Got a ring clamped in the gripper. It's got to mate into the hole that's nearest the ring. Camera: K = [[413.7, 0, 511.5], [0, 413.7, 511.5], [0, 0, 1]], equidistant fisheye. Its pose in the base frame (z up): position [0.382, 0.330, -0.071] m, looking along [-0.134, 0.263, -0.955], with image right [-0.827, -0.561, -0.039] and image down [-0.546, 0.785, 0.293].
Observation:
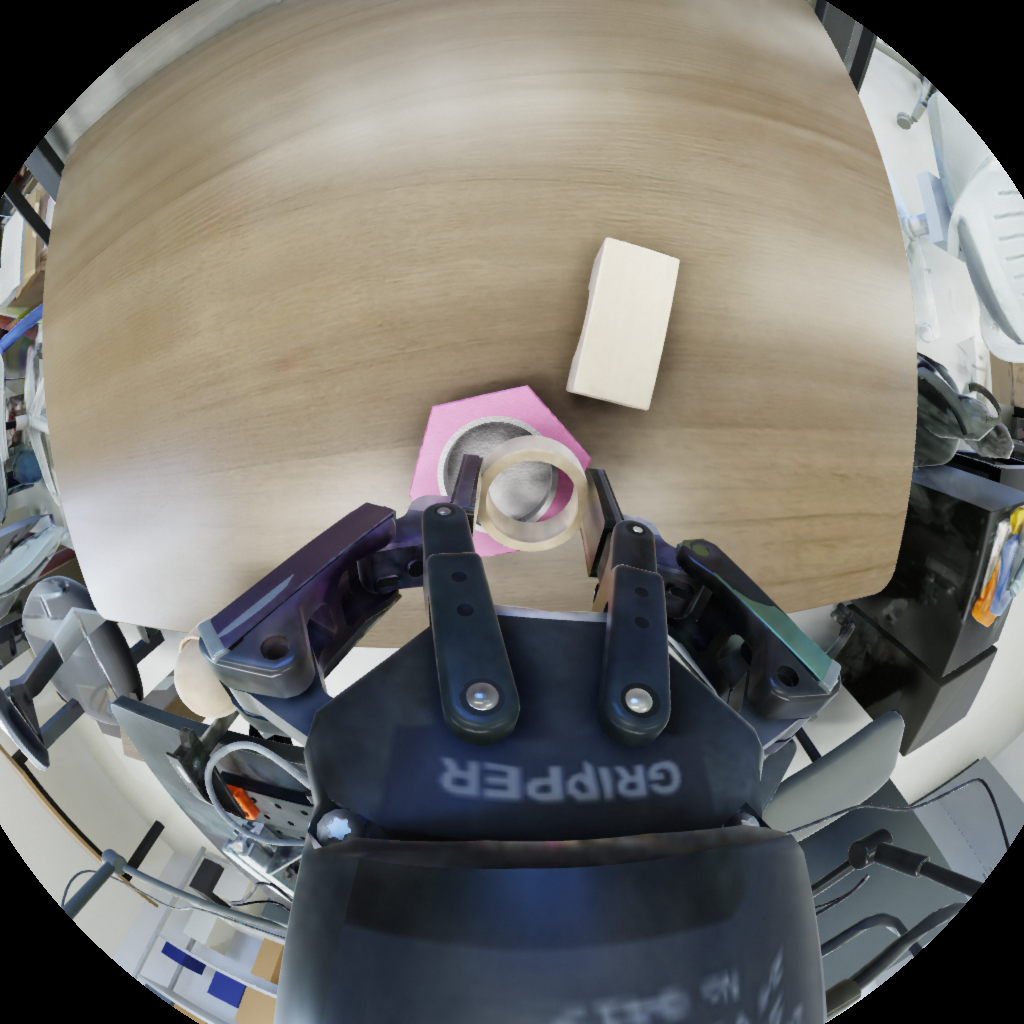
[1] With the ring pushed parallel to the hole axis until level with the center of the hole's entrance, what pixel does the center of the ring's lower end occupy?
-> (531, 482)
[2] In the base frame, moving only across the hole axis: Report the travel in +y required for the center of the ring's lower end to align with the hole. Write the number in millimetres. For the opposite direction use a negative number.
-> 6
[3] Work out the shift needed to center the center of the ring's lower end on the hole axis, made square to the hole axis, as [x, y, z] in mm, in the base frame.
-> [12.3, 5.7, 0.0]
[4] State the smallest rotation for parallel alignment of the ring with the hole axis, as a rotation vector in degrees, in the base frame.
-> [10, 8, 0]
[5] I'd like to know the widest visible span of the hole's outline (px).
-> 109 px
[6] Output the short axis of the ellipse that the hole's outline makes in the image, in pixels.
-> 106 px
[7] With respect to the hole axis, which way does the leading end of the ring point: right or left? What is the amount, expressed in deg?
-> Left, 1°
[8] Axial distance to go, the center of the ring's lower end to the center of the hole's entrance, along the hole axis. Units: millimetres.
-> Hard to tell from nearly end-on: about 1 to 18 mm. A look from the side would settle it.
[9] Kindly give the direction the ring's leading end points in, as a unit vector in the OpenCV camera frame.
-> [0.02, -0.49, 0.87]
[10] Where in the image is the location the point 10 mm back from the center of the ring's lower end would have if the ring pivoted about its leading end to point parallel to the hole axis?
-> (531, 492)
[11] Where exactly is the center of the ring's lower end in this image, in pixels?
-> (531, 485)
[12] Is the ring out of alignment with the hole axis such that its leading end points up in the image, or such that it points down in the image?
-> Up
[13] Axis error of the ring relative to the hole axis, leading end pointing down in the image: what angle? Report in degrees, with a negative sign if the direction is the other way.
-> -12
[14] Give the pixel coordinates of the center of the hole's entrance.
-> (497, 476)
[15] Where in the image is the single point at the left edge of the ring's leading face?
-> (477, 485)
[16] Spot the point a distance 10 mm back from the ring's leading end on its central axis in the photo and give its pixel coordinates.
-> (532, 497)
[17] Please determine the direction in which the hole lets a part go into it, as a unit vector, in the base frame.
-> [0.00, 0.00, -1.00]
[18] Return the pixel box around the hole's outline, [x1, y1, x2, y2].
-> [443, 422, 552, 528]
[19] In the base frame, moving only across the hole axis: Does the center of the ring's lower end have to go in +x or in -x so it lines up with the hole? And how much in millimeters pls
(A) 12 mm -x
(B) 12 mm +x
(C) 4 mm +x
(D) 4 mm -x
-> B
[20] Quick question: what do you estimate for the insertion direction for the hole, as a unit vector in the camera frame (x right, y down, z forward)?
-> [0.04, -0.29, 0.96]
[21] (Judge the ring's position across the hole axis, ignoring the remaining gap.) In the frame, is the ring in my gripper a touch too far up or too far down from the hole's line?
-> down
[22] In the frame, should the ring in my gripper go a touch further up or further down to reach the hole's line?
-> up
